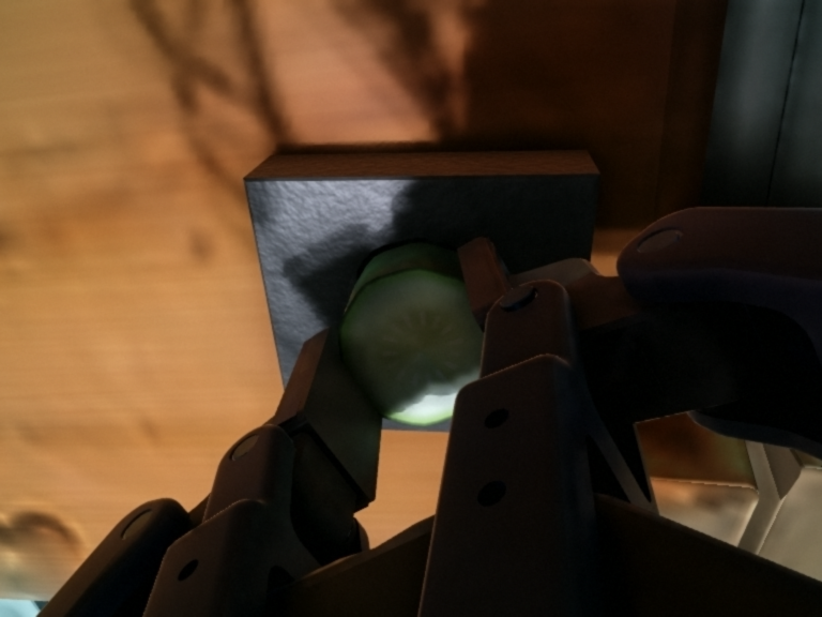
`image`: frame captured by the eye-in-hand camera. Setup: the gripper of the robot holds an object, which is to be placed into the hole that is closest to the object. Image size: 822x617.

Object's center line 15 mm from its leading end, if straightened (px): [416, 350]
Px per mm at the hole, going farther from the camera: 3.4

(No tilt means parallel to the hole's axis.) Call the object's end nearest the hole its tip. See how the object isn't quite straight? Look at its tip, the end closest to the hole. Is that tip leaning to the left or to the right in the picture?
Left

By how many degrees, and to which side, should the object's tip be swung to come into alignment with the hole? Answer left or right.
3.2 degrees, right

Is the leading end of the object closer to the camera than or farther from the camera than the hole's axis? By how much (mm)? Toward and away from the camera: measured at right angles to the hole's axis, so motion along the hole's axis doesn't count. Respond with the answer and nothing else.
Closer, 3 mm
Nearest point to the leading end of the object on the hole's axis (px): [421, 325]
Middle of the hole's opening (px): [424, 312]
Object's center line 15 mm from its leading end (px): [422, 340]

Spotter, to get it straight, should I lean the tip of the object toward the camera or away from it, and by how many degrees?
Toward the camera, 10.1°

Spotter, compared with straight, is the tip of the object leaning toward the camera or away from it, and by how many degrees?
Away from the camera, 10.1°
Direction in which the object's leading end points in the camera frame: [0.03, -0.35, 0.94]
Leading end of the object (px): [422, 315]
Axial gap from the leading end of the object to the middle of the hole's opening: 7 mm
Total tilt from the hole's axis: 10.6°
